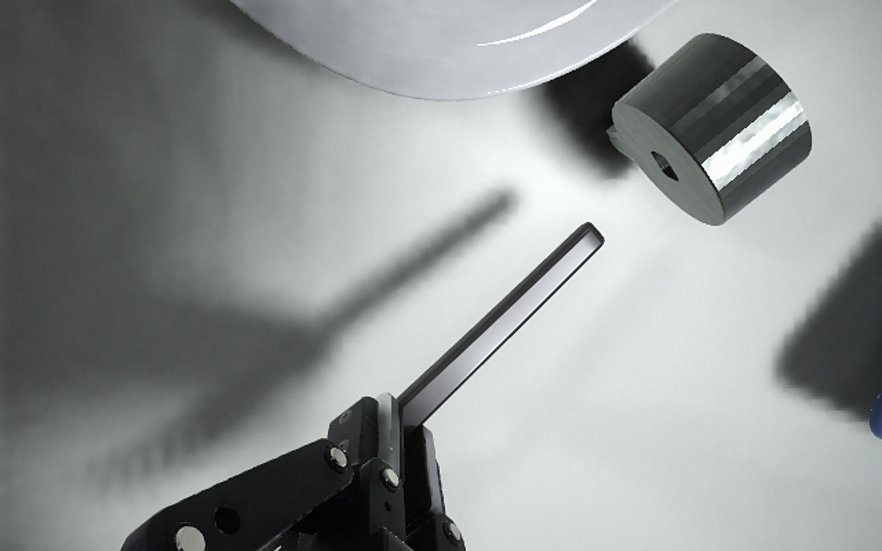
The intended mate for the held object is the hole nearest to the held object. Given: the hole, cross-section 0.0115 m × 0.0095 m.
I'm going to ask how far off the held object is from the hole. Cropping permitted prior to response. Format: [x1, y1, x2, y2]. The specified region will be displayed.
[530, 70, 790, 330]
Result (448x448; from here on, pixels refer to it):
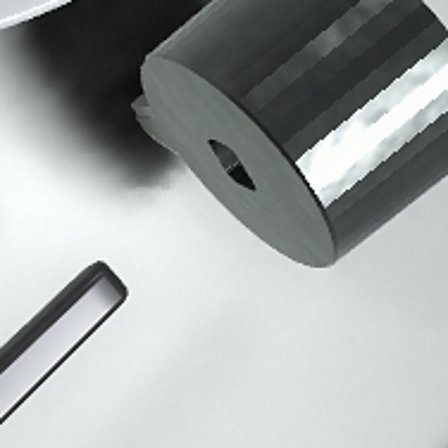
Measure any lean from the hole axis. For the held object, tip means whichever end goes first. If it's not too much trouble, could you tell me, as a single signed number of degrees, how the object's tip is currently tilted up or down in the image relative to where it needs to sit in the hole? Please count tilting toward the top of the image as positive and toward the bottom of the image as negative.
+5°
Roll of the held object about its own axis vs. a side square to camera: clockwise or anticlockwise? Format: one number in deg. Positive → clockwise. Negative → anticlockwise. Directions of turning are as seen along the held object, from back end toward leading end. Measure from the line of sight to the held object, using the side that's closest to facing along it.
20
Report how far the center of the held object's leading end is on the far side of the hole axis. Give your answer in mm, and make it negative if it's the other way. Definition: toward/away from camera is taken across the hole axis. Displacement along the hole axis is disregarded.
2
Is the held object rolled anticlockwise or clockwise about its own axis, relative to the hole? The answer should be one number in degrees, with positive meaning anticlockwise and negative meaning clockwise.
14
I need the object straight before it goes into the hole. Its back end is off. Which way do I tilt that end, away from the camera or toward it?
Away from the camera.
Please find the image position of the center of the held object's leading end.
(115, 274)
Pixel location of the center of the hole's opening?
(231, 164)
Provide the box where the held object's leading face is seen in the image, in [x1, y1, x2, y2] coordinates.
[97, 257, 132, 291]
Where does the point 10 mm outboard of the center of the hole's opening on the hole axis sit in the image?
(188, 200)
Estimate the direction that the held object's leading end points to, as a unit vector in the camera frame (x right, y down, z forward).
[0.72, -0.69, 0.03]
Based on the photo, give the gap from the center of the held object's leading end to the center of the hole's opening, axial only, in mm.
29
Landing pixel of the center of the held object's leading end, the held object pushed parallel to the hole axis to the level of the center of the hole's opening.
(237, 175)
